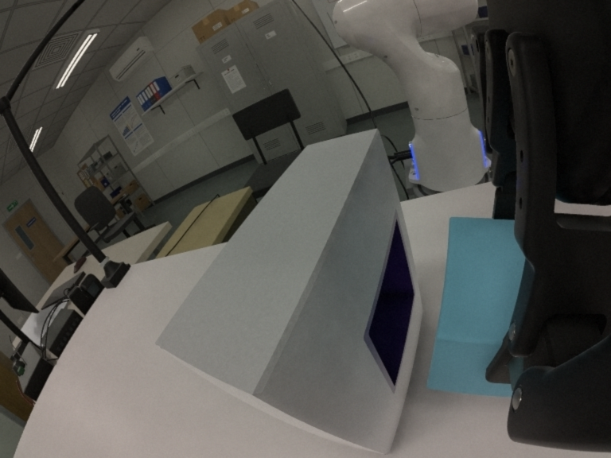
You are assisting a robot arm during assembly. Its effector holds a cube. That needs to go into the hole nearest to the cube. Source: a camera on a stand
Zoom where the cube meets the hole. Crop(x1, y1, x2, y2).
crop(291, 130, 611, 450)
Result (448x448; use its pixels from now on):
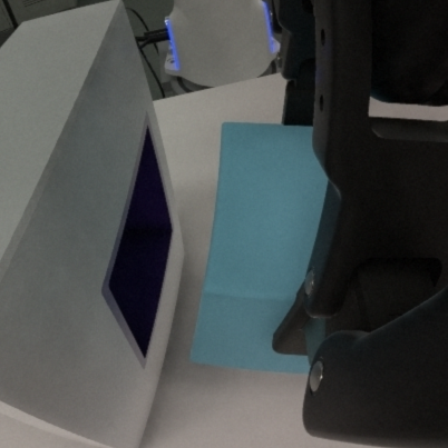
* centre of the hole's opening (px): x=150, y=249
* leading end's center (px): x=210, y=250
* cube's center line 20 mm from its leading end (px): x=268, y=255
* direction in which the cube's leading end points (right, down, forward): [-0.85, -0.04, 0.52]
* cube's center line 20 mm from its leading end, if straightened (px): x=269, y=249
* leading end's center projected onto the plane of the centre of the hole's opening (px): x=150, y=249
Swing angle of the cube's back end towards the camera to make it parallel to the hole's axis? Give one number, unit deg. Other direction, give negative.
+3
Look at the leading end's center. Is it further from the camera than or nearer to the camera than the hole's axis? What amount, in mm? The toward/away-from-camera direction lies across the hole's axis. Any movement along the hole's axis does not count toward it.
0.6 mm nearer
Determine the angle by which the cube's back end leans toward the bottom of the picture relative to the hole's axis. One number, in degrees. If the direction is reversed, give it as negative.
+6
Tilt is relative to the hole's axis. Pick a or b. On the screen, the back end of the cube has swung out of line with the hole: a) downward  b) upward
a
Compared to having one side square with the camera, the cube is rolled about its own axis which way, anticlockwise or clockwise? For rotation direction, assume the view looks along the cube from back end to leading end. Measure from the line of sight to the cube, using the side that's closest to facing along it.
clockwise
